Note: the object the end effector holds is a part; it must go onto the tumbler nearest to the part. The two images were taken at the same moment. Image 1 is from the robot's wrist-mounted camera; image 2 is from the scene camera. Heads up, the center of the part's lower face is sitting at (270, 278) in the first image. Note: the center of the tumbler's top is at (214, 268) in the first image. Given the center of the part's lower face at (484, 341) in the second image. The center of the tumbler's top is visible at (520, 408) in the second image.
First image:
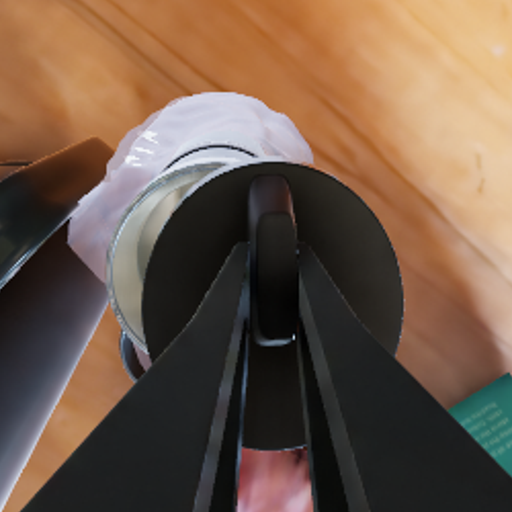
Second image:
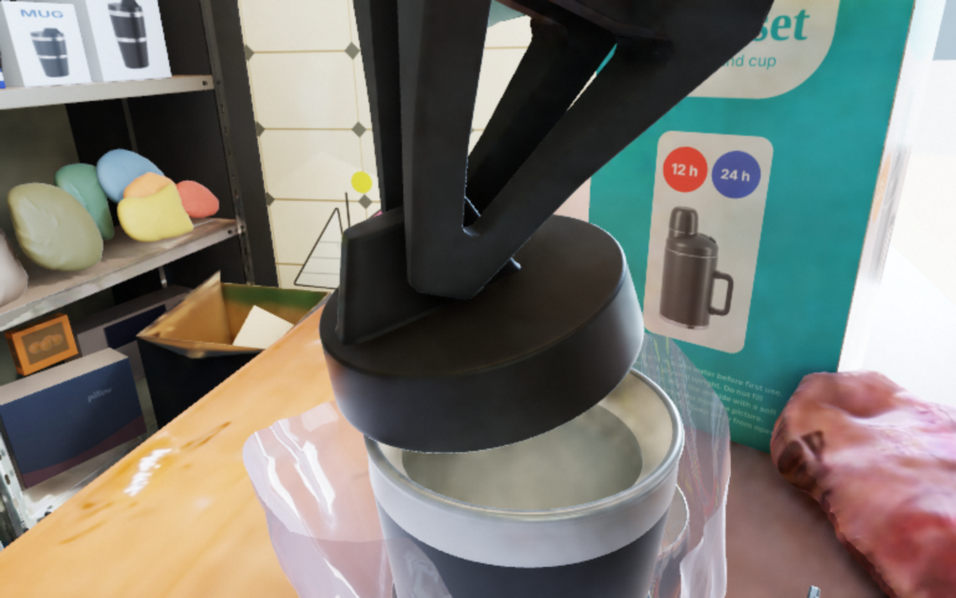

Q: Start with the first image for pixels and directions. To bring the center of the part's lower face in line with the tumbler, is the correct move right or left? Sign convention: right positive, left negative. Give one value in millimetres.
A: -17.5

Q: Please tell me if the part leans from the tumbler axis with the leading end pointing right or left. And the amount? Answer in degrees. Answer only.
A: right, 1 deg

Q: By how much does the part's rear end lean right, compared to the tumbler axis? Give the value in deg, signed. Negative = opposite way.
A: -1

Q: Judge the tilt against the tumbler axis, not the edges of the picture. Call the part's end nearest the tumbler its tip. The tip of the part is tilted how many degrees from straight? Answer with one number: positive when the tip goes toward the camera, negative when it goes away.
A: -14°

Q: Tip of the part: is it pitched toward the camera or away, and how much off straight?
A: Away, 14°
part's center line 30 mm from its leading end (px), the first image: (279, 312)
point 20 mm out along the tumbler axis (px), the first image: (212, 304)
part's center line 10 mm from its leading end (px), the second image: (475, 306)
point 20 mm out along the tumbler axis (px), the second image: (521, 326)
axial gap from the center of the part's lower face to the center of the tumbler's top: 9.1 mm
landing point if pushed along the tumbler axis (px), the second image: (485, 374)
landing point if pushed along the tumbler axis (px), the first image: (267, 264)
